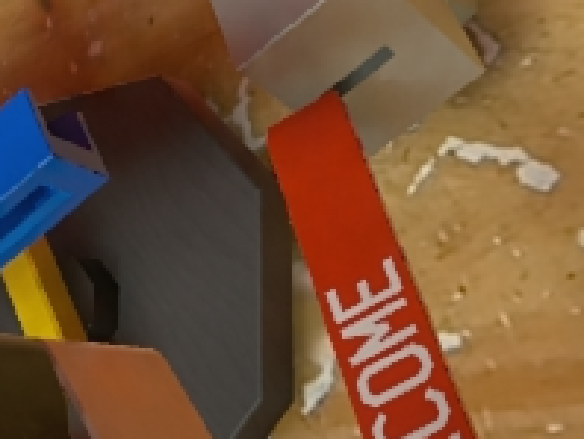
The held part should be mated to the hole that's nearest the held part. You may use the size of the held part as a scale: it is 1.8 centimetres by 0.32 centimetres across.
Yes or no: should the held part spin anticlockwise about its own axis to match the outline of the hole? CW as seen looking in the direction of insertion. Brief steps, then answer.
Across its leading end, its midline runs from [267, 130] to [336, 89]
Matched to the hole, that would run from [270, 133] to [332, 86]
So it's rolled about 9° clockwise
Final answer: Yes
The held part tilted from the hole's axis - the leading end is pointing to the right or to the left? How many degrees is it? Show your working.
Leading end at [301, 110]
50 mm back along its center line: [369, 298]
If it were straight, that would be at [374, 295]
The difference has a component of 6.2 px to the left
At about 5.54 px/mm, that's 6.2 / 5.54 = 1.1 mm
Its tail end leans asin(1.1 / 50) = 1° that way, so its leading end points to the right
Final answer: 1 degree right
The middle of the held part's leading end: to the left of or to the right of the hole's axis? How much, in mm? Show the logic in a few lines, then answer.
Leading end at [301, 110], hole at [355, 77]
Gap along the axis ≈ 3.1 mm
Pushed straight in, it lands at [297, 100]
Its miss has a component of 62.8 px to the left
Scale that way ≈ 4.79 px/mm
Offset = 62.8 / 4.79 = 13.1 mm
Final answer: 13.1 mm left
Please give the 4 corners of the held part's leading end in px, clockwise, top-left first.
[264, 127], [333, 87], [338, 92], [269, 132]
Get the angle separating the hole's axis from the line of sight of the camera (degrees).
46
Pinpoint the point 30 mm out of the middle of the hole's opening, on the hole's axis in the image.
[401, 178]
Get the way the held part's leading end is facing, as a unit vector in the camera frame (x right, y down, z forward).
[-0.22, -0.66, 0.72]
